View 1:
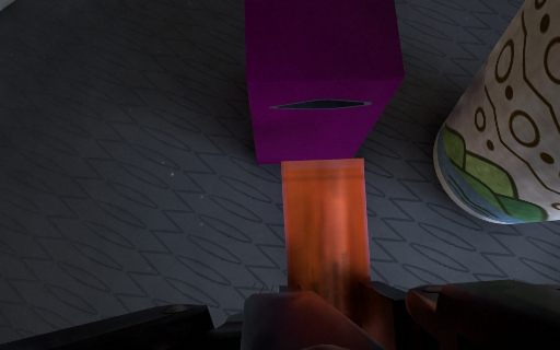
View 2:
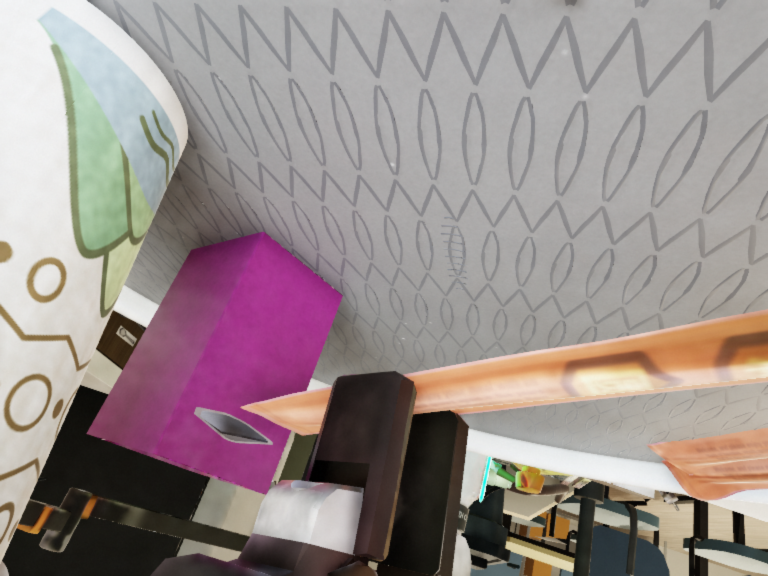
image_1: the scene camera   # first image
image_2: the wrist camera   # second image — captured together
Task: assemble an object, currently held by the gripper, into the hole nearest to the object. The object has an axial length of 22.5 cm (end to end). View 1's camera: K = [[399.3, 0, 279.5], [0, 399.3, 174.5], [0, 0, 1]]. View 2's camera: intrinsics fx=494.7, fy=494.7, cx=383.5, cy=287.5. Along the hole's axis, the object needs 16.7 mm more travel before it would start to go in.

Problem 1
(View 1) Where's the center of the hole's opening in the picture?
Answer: [320, 104]
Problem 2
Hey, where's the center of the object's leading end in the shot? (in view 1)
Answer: [322, 159]
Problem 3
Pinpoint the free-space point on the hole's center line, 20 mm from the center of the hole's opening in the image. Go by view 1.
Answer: [325, 165]
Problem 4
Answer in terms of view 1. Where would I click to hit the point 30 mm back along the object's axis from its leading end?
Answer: [327, 255]
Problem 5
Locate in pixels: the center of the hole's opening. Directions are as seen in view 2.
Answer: [235, 430]
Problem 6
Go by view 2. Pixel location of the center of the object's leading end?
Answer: [272, 421]
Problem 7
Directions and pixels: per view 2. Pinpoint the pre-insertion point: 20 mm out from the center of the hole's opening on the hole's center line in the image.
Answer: [273, 437]
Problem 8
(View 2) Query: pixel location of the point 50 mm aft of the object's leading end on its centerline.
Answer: [406, 402]
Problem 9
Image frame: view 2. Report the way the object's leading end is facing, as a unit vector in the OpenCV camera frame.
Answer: [-0.80, 0.25, 0.55]
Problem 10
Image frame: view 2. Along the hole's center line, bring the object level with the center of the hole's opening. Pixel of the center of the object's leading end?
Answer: [241, 416]
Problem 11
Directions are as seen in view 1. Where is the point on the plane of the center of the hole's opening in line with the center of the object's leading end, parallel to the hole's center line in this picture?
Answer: [318, 110]
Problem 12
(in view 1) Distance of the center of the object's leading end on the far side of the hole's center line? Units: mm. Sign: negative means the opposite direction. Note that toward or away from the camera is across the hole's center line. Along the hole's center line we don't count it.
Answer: 4.6
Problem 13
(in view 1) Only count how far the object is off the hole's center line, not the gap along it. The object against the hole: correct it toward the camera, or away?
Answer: toward the camera
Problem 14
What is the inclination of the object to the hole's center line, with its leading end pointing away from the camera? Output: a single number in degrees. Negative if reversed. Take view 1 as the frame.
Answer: -11
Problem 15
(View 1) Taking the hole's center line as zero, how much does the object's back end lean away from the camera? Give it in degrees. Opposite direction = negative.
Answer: 11
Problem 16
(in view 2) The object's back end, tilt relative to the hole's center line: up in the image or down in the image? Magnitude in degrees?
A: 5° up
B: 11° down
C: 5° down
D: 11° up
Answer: D
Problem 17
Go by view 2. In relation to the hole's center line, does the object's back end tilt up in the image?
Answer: yes
